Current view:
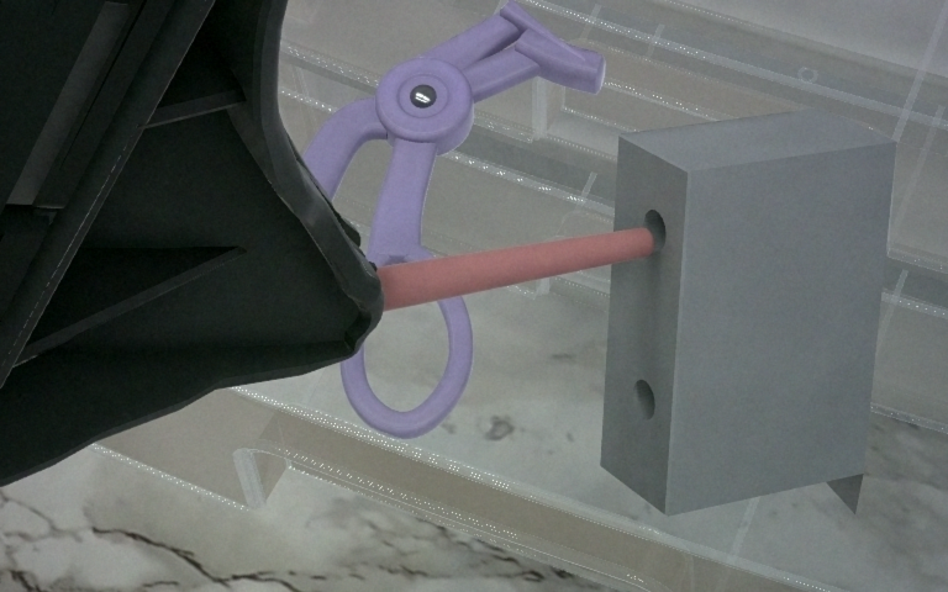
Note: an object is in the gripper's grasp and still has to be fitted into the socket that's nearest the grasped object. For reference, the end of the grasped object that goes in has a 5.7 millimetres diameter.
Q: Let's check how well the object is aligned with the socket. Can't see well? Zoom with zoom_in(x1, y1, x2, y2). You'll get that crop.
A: zoom_in(470, 110, 740, 380)
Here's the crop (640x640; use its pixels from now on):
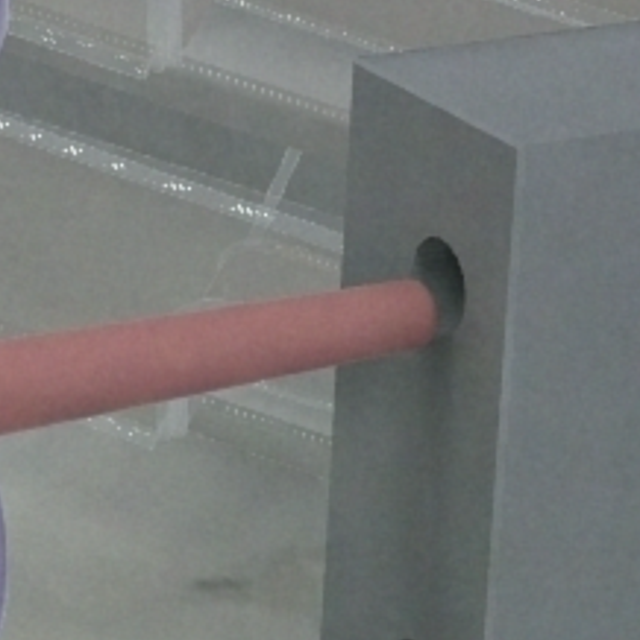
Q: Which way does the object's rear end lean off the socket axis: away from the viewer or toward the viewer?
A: toward
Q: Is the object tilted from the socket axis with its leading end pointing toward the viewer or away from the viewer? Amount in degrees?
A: 3° away
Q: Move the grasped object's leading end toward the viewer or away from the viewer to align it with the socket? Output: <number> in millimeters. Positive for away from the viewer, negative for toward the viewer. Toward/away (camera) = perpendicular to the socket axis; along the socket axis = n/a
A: 0
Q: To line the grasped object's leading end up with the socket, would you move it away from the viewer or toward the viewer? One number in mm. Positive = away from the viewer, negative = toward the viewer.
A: 0
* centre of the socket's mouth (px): (438, 286)
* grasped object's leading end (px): (423, 311)
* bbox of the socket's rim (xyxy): [411, 236, 465, 335]
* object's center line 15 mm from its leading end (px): (235, 344)
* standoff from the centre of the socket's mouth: 1 mm
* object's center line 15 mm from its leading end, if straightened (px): (228, 342)
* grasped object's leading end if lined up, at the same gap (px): (421, 288)
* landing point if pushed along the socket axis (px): (439, 309)
